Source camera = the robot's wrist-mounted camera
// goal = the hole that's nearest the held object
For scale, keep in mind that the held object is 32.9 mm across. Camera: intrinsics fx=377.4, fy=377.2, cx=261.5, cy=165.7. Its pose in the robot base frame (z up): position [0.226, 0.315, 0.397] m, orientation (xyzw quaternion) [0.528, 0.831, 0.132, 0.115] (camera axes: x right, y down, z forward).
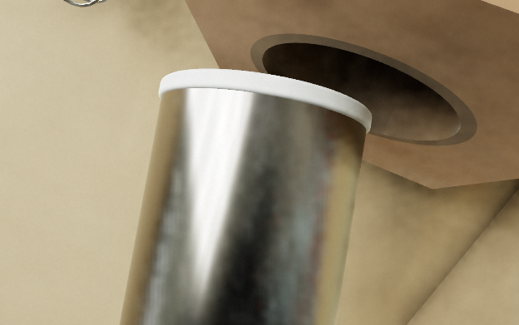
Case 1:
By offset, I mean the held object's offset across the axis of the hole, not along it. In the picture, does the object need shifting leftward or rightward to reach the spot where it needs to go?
It needs shifting rightward.
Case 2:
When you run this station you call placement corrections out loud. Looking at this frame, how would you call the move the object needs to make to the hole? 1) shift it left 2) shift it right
2
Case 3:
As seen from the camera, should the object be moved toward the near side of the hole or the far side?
far
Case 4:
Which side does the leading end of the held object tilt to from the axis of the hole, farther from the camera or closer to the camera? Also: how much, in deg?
1 degree closer
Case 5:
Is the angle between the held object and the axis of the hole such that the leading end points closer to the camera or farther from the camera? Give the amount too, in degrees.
1 degree closer
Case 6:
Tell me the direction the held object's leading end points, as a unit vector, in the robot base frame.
[-0.88, -0.25, -0.40]
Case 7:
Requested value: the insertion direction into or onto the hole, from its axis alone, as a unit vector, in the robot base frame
[-0.92, 0.00, -0.40]
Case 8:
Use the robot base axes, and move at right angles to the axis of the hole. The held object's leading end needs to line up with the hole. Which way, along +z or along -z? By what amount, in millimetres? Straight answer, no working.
2.2 mm -z
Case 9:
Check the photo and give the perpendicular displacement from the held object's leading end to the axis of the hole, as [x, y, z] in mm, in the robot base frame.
[0.9, 13.4, -2.2]
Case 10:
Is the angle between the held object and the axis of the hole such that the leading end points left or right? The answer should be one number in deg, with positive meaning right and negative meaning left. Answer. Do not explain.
-14
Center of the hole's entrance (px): (353, 98)
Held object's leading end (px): (266, 104)
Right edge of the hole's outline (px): (447, 138)
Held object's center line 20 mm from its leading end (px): (245, 228)
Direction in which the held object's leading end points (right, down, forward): [0.16, -0.98, 0.06]
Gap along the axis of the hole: 7.8 mm
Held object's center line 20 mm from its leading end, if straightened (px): (214, 219)
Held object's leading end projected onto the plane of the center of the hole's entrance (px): (285, 60)
